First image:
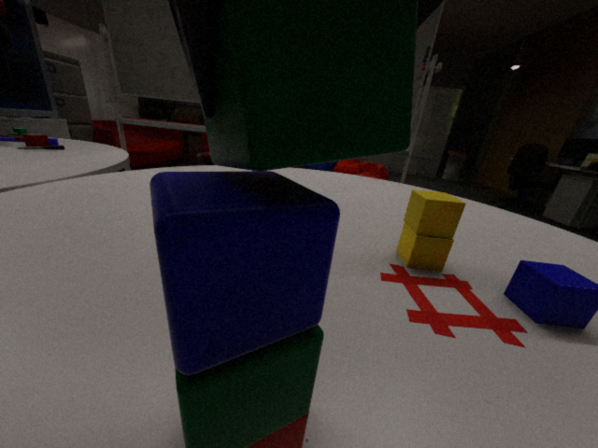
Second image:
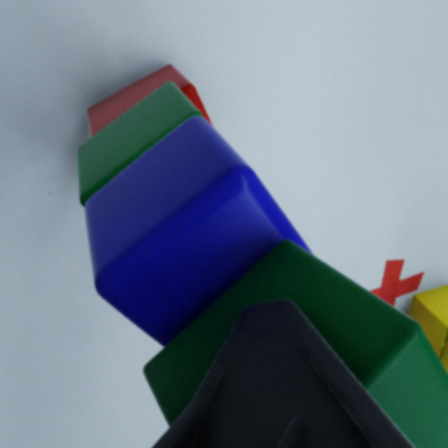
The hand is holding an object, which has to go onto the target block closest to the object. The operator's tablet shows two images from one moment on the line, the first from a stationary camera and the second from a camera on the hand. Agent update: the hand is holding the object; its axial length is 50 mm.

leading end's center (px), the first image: [299, 159]
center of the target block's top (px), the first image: [239, 184]
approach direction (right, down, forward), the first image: [-0.10, 0.92, 0.38]
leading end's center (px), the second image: [263, 354]
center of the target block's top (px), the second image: [223, 290]
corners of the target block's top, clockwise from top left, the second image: [98, 293], [247, 173], [329, 285], [207, 378]
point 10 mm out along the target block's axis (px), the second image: [236, 313]
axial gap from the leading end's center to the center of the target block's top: 8.6 mm
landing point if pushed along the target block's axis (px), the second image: [252, 334]
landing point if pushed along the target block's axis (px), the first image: [297, 184]
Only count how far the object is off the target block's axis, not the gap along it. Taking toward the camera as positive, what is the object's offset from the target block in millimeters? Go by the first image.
-5.1 mm
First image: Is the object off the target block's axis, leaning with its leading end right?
yes
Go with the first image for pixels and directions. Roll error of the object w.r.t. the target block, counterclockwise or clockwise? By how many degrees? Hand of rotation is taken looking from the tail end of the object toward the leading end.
1° clockwise
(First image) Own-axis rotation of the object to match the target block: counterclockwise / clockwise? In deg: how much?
1° counterclockwise
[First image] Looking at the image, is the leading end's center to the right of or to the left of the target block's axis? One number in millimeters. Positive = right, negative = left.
+19.5
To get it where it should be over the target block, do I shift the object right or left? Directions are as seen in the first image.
left
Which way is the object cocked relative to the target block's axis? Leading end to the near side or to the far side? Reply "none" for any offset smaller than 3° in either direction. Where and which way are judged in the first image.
near side
